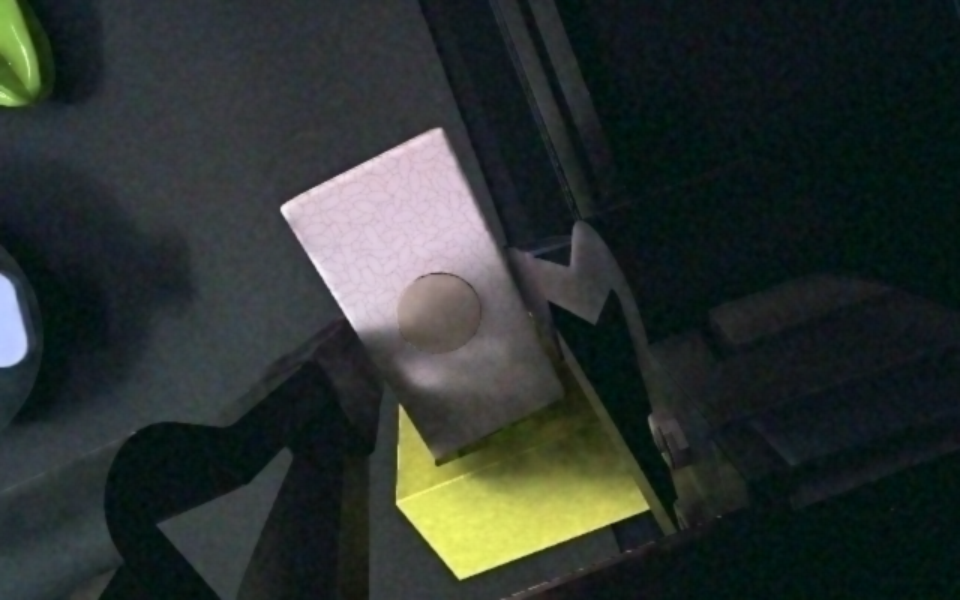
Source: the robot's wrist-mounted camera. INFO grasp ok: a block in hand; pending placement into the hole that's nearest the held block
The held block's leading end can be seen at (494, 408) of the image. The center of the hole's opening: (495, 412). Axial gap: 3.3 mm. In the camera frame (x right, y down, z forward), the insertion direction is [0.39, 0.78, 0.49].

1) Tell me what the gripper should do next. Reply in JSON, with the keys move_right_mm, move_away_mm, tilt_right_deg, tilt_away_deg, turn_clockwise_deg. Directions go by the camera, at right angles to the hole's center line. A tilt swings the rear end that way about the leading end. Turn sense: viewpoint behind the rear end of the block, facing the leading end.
{"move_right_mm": -0.2, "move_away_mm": 2.2, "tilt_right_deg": -1, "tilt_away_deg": -9, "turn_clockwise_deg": 7}

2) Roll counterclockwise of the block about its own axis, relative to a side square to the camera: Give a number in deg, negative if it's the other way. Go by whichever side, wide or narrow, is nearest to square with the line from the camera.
-4

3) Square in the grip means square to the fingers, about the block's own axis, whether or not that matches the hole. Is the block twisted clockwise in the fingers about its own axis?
No
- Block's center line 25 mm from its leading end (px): (453, 332)
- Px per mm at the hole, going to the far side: 2.5
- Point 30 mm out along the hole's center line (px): (448, 330)
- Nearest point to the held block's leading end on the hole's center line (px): (490, 404)
